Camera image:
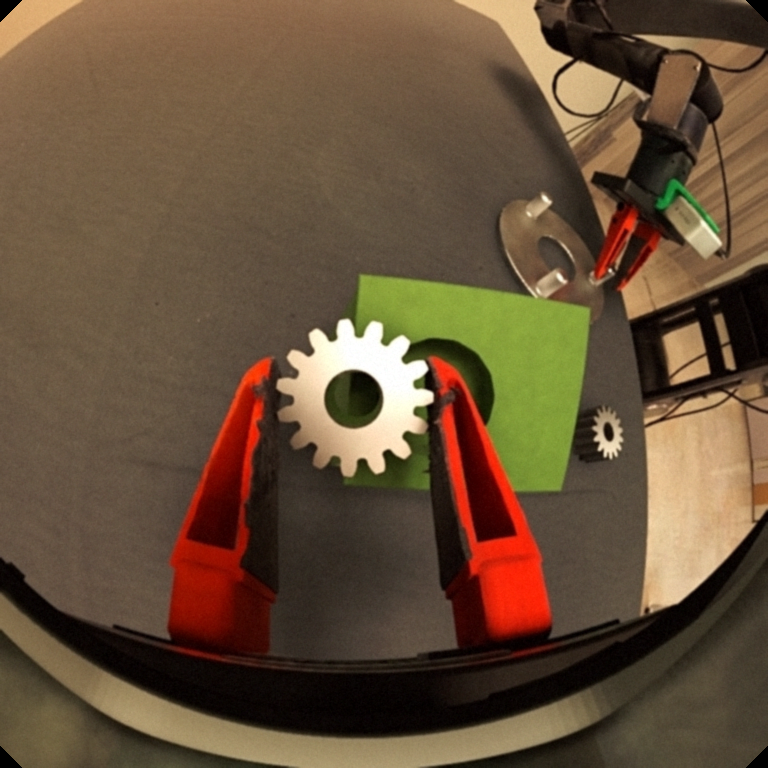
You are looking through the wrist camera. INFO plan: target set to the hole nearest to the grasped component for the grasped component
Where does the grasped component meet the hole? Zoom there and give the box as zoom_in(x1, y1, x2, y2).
zoom_in(180, 230, 570, 620)
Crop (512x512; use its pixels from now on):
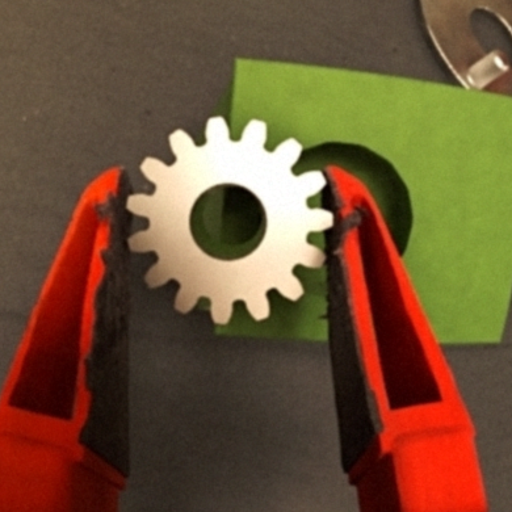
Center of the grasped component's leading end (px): (232, 215)
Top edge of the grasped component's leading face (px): (232, 131)
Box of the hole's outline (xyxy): [258, 141, 412, 296]
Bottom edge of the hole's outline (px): (334, 297)
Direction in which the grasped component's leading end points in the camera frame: [-0.04, -0.02, 1.00]
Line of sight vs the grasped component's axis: 3°
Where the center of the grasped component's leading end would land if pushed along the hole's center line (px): (233, 210)

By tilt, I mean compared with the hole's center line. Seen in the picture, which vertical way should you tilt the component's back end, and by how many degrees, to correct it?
Down, 7°

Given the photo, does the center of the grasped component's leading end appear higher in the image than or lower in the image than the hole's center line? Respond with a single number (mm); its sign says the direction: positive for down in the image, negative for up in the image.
-4

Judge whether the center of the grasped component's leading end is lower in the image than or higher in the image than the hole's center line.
Higher
